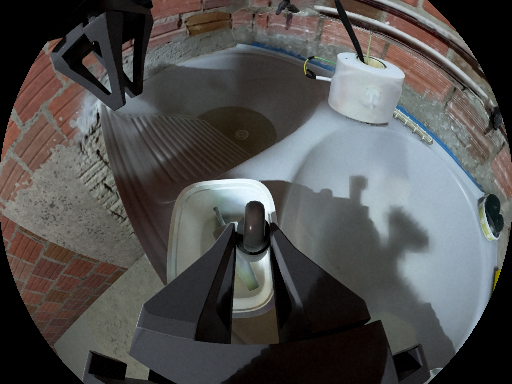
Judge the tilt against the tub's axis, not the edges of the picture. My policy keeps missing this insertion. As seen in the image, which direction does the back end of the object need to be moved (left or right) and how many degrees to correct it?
Left, 4 degrees
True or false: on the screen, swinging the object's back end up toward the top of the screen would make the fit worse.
True
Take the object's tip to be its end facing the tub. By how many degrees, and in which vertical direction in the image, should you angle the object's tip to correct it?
5° up
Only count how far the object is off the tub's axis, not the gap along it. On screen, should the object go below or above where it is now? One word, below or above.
above
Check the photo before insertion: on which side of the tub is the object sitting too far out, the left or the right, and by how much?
The right, 24 mm
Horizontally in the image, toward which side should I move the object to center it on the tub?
The left.
